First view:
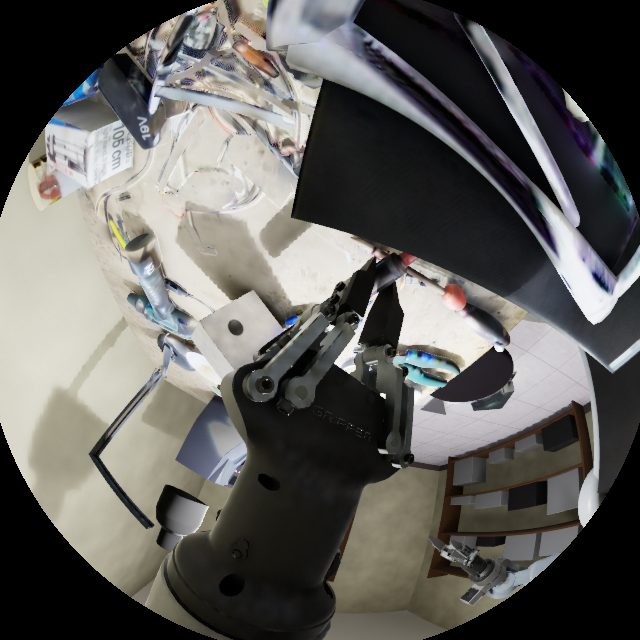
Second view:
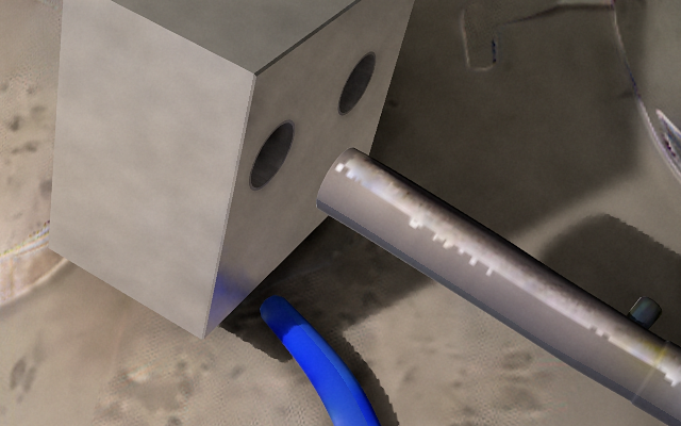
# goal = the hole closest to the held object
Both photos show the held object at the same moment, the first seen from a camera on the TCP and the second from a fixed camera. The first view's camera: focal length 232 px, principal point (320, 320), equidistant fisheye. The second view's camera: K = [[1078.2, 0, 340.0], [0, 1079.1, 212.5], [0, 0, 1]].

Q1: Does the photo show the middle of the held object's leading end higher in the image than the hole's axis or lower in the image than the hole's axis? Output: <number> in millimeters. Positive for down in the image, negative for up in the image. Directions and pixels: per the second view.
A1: -2.5

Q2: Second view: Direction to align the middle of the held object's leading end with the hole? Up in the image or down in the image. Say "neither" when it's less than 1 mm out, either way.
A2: Down

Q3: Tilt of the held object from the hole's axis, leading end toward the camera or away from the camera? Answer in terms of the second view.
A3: Toward

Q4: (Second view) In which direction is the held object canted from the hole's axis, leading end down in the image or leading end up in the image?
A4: Up

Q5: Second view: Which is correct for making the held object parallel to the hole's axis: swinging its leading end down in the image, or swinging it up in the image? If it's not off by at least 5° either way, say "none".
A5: none

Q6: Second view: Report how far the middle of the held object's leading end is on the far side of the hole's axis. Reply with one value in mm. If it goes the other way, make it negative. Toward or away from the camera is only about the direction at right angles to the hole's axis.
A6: -1.2
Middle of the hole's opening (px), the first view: (260, 359)
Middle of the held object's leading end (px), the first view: (265, 356)
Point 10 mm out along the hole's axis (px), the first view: (264, 357)
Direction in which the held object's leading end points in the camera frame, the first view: [-0.65, 0.44, 0.62]
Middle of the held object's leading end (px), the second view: (333, 177)
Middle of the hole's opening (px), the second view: (272, 155)
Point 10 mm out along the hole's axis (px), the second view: (305, 173)
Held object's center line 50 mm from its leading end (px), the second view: (508, 282)
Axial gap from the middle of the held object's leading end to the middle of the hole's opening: 17.3 mm
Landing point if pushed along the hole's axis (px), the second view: (275, 146)
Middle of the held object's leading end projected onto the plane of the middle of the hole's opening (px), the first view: (258, 360)
